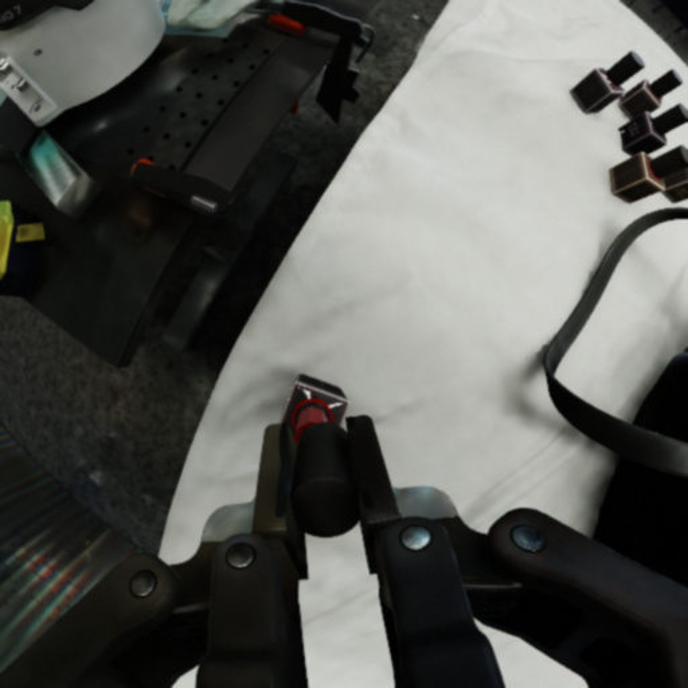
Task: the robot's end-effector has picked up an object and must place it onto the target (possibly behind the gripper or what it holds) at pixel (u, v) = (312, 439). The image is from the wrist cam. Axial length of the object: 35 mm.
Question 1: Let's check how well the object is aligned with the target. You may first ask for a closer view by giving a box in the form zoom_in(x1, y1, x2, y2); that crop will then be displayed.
zoom_in(270, 390, 410, 530)
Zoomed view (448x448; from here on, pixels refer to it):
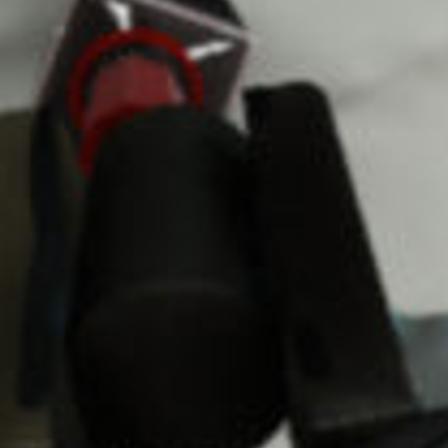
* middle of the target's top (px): (135, 158)
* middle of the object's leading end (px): (175, 182)
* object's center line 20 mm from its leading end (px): (176, 283)
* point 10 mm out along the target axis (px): (137, 185)
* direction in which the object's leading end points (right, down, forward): [-0.06, -0.14, 0.99]
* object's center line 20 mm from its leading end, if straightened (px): (187, 255)
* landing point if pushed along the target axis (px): (169, 145)
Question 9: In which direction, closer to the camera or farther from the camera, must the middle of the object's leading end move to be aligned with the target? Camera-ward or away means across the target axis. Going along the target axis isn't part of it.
farther
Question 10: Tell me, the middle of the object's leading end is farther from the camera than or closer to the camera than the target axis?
closer
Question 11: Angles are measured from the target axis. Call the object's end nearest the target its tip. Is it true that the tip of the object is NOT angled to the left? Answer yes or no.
yes
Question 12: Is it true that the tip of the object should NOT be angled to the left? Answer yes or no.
no
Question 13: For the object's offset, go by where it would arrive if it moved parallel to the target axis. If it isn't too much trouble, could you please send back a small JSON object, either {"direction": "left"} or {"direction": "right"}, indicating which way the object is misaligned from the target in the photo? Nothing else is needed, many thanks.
{"direction": "right"}
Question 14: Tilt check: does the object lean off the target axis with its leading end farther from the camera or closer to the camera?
closer
